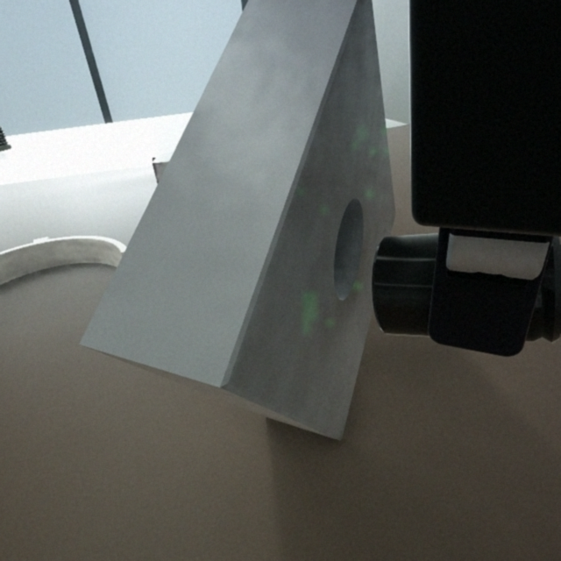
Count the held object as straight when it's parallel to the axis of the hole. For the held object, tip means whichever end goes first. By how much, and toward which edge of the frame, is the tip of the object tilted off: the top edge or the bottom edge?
9° toward the bottom edge
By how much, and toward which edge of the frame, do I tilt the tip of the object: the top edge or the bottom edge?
9° toward the top edge
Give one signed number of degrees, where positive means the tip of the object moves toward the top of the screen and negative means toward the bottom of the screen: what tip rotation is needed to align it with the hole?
9
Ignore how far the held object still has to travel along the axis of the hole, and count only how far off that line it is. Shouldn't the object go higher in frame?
Yes
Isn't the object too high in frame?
No
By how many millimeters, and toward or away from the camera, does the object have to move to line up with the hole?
6 mm toward the camera.
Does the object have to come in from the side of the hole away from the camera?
Yes
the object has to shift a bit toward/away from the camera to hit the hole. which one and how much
toward, 6 mm
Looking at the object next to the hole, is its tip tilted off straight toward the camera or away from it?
Its tip is tilted off away from the camera.
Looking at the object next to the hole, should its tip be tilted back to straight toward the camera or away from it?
Its tip should be tilted back toward the camera.
